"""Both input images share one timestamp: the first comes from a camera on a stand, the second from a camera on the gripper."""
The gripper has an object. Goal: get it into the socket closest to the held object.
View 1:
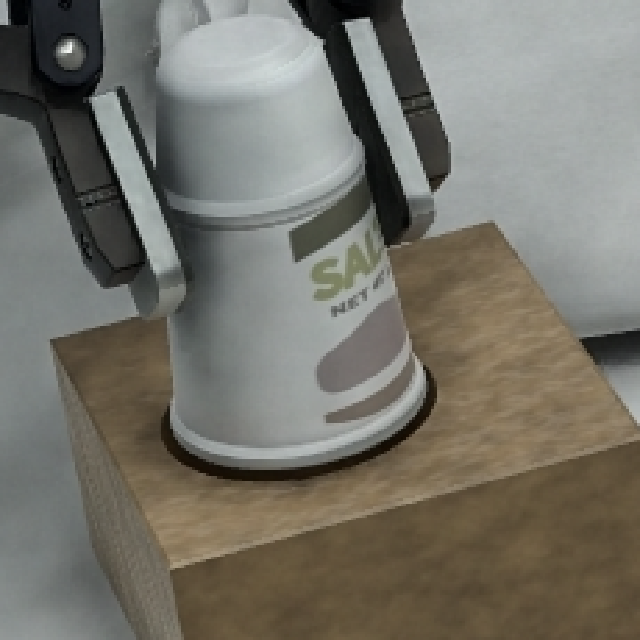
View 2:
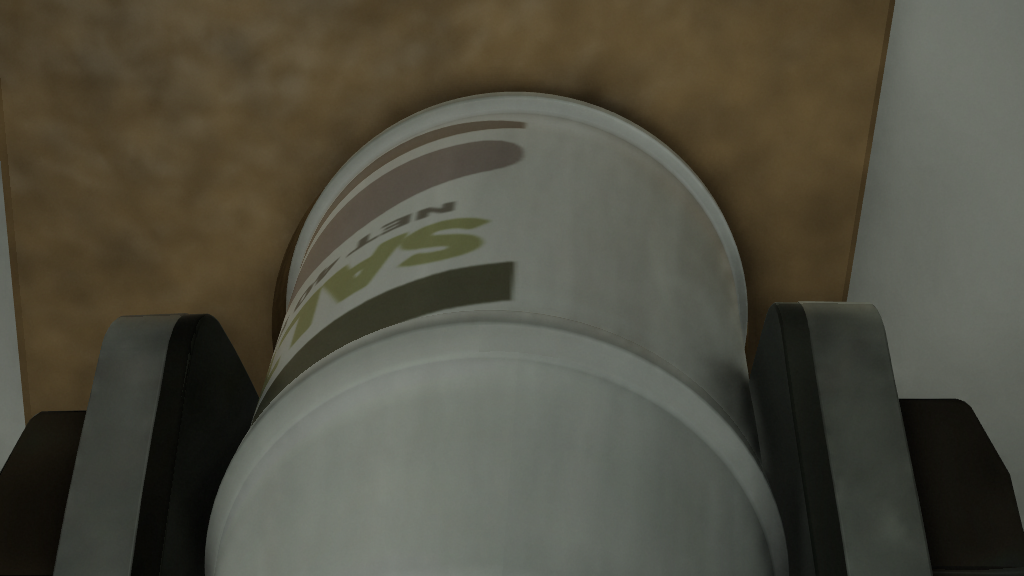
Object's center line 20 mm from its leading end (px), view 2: (509, 401)
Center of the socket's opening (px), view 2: (508, 342)
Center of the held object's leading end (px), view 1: (299, 406)
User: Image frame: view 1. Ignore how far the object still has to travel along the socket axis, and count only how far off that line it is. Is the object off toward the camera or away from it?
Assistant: toward
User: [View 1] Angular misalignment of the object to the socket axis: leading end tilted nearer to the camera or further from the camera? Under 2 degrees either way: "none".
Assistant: none
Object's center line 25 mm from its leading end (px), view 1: (277, 282)
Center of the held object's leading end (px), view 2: (516, 315)
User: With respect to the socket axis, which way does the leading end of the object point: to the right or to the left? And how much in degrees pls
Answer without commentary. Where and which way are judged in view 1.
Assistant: 0 degrees
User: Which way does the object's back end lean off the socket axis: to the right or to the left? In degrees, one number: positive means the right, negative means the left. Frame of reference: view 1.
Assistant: 0
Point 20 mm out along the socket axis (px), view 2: (502, 430)
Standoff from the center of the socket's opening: 3 mm
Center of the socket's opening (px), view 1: (298, 409)
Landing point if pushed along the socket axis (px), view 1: (301, 421)
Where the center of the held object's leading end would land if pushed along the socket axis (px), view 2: (516, 304)
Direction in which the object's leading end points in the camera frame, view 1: [0.16, 0.86, 0.49]
